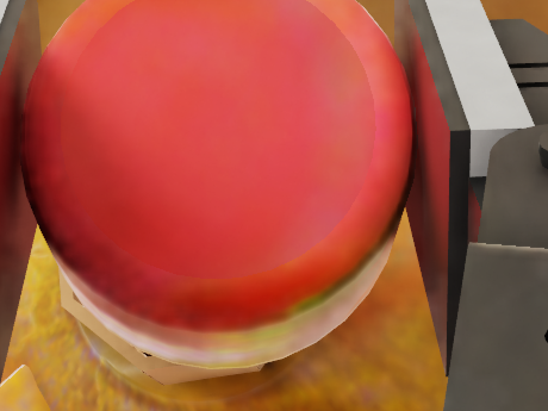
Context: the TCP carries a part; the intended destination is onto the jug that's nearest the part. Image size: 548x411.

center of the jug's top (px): (180, 235)
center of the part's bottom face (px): (223, 187)
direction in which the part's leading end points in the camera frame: [-0.02, 0.44, 0.90]
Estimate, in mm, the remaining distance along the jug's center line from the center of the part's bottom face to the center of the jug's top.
Can't tell exactly when looking along the axis: roughly 7 to 27 mm. A look from the side would settle it.
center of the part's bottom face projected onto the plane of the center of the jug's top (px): (246, 228)
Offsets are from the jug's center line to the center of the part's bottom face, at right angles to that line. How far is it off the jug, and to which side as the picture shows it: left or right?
8 mm to the right
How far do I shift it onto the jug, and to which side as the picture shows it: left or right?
8 mm to the left
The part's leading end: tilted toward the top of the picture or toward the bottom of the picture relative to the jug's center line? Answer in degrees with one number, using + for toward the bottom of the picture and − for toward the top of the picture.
3
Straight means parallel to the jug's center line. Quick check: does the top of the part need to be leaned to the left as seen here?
Yes.
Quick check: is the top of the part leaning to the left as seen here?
No.
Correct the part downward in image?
Yes
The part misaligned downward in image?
No
